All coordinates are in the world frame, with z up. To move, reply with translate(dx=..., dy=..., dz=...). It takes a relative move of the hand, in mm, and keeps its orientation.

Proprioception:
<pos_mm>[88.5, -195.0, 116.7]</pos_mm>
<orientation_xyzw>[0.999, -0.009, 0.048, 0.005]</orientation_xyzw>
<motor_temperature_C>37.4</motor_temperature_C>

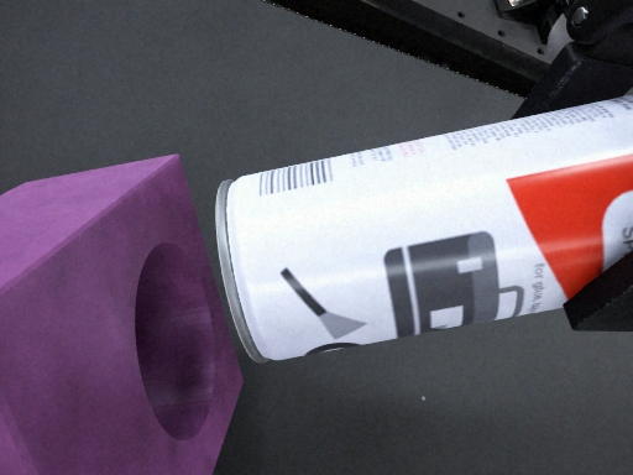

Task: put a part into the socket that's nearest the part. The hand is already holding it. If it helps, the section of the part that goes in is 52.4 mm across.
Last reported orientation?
[0.999, -0.009, 0.048, 0.005]

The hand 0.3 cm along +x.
translate(dx=3.0, dy=0.0, dz=0.0)
